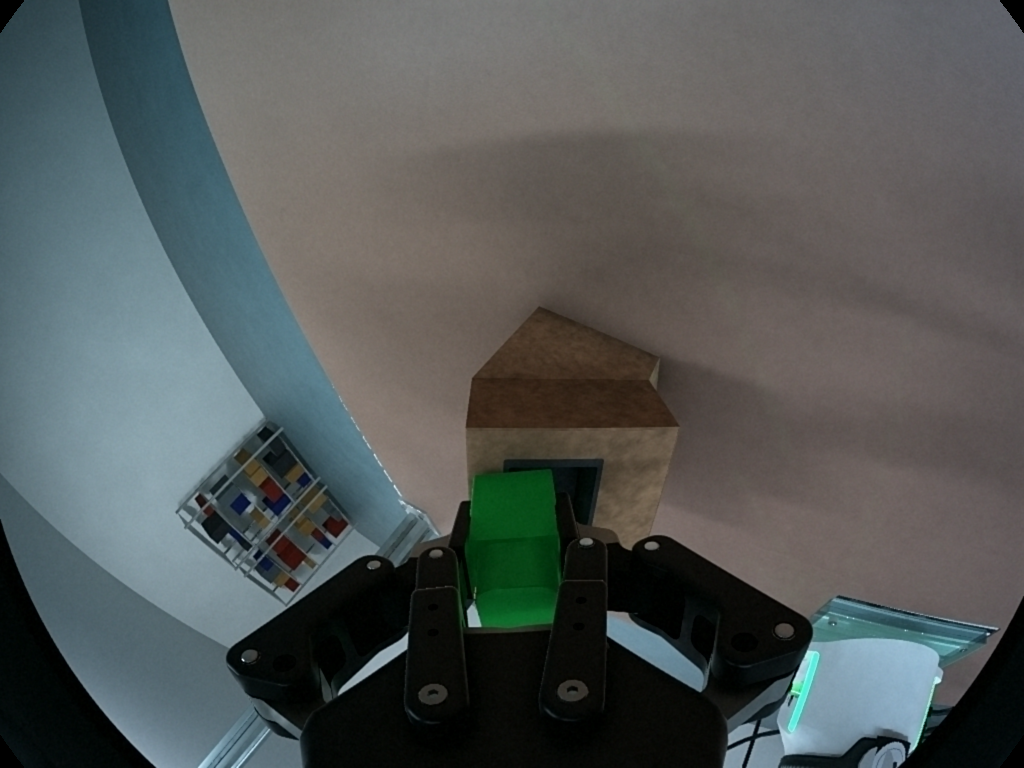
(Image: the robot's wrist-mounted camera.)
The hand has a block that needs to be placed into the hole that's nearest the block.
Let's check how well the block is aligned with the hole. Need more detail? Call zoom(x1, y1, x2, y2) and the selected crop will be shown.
zoom(400, 410, 660, 670)
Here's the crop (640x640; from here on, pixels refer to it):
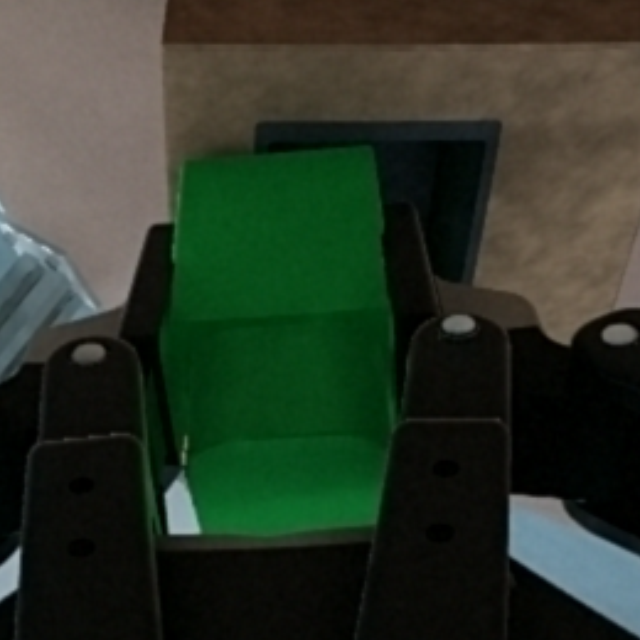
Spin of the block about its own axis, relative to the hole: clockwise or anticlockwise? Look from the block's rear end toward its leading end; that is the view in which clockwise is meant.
anticlockwise
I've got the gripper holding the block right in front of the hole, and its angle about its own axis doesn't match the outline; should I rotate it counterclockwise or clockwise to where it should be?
Rotate it 6° clockwise.
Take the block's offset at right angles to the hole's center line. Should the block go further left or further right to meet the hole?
right
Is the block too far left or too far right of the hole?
left
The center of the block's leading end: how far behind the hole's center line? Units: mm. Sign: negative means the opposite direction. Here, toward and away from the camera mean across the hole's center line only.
-3.2
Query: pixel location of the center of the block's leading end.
[291, 287]
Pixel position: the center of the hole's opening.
[364, 286]
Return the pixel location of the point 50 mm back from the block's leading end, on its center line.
[300, 519]
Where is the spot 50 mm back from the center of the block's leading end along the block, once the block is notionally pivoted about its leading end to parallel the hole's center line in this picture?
[304, 521]
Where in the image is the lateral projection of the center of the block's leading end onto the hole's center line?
[364, 292]
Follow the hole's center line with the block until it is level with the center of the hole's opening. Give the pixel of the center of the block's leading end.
[291, 281]
